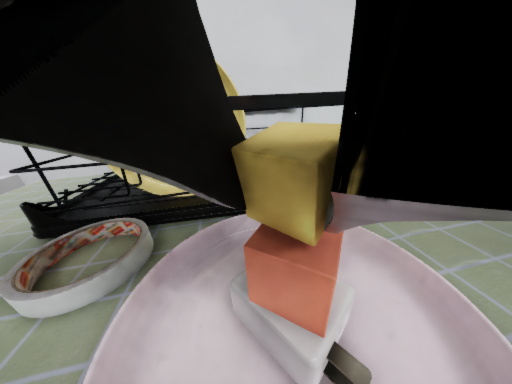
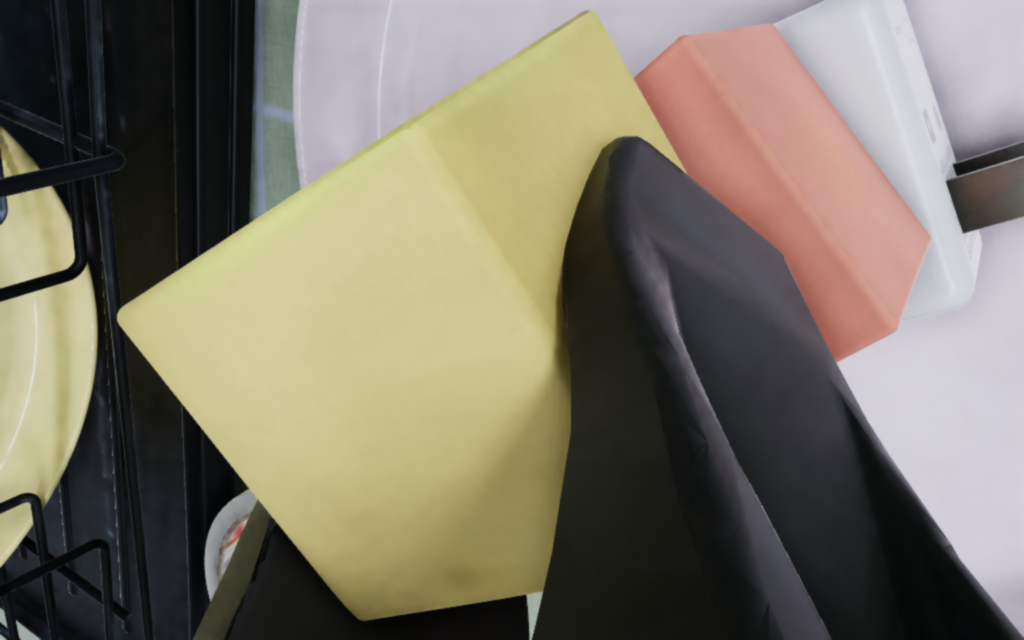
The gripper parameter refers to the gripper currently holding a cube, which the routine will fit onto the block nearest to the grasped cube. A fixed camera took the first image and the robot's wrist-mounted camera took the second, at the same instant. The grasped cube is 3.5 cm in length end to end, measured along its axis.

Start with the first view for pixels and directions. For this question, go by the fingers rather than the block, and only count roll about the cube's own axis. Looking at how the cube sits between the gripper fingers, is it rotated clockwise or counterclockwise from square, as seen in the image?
Clockwise

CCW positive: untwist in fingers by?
+11.3°

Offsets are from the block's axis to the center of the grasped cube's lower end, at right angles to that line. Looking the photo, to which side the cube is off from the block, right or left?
Left

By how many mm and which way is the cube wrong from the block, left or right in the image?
2 mm left

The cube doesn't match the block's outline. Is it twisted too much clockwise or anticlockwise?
clockwise

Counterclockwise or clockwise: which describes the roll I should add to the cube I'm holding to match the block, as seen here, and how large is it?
Counterclockwise, 11.4°.

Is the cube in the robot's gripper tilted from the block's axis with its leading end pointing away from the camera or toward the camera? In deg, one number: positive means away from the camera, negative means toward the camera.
10.7

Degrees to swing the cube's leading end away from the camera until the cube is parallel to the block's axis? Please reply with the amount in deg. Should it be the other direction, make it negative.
-10.7

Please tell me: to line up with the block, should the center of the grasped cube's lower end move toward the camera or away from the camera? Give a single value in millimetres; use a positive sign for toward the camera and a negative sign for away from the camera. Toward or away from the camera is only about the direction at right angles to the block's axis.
11

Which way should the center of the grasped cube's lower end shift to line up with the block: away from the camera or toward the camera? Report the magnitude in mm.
Toward, 11 mm

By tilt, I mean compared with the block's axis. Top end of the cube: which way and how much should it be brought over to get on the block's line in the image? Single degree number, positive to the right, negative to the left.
3.5°
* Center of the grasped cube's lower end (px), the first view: [295, 207]
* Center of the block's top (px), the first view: [297, 232]
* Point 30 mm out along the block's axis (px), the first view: [301, 165]
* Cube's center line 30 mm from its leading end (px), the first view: [293, 147]
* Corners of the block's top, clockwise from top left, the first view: [275, 205], [345, 220], [337, 279], [242, 245]
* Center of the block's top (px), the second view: [652, 276]
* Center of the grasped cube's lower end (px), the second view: [544, 235]
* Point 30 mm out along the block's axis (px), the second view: [514, 385]
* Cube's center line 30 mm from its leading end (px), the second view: [406, 394]
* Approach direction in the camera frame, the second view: [0.50, -0.33, 0.81]
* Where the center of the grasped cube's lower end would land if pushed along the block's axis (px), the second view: [569, 222]
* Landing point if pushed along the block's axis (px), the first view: [294, 217]

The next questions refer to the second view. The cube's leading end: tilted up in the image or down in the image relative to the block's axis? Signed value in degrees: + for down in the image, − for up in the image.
-8.8
